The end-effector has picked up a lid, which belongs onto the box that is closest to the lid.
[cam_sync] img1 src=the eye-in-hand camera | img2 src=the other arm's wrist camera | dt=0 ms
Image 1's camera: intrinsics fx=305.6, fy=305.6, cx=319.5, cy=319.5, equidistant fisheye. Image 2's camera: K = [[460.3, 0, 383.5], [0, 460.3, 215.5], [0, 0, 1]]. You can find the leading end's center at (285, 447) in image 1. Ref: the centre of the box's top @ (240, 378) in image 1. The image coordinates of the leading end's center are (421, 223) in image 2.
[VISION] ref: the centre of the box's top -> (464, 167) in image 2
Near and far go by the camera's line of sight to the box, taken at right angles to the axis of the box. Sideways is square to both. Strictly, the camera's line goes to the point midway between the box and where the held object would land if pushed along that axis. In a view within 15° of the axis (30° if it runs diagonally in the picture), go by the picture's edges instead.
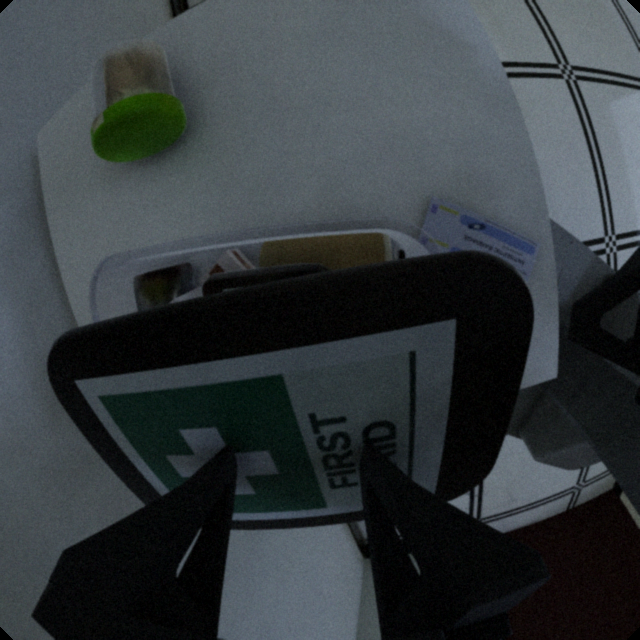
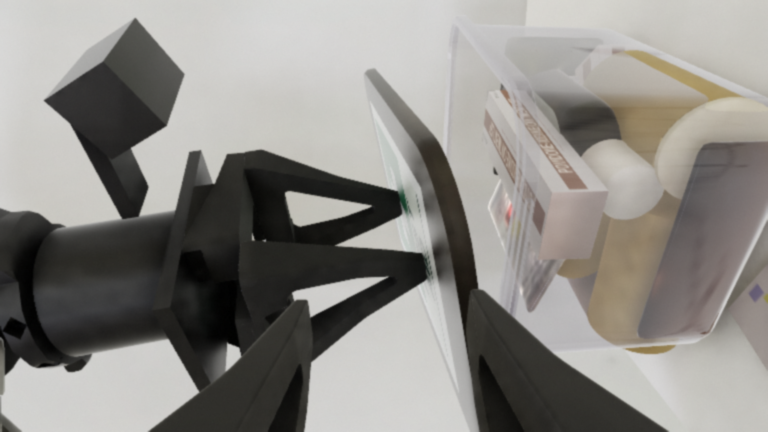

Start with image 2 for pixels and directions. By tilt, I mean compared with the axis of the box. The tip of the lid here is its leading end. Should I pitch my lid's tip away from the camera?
No.

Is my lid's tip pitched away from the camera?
Yes.

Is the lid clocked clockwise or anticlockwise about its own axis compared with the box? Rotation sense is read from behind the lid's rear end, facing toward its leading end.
anticlockwise

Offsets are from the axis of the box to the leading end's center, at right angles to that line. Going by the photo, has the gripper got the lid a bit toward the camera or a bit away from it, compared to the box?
A bit toward the camera, 13 mm.
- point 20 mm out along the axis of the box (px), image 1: (221, 401)
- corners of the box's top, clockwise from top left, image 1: (78, 262), (454, 213), (434, 480), (140, 455)
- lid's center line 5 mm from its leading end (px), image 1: (285, 457)
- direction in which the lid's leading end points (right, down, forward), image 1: [-0.04, -0.45, 0.89]
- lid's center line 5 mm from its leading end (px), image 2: (411, 226)
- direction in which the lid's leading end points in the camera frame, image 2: [0.97, -0.25, 0.04]
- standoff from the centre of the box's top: 24 mm
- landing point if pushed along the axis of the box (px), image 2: (469, 222)
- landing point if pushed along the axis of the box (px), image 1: (298, 412)

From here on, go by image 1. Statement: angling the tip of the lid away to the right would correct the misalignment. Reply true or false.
true

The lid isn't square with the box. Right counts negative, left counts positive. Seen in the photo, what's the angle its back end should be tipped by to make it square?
13°

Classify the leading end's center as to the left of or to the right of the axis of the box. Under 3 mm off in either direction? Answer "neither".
right

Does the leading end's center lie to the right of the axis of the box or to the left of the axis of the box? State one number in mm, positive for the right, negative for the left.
31
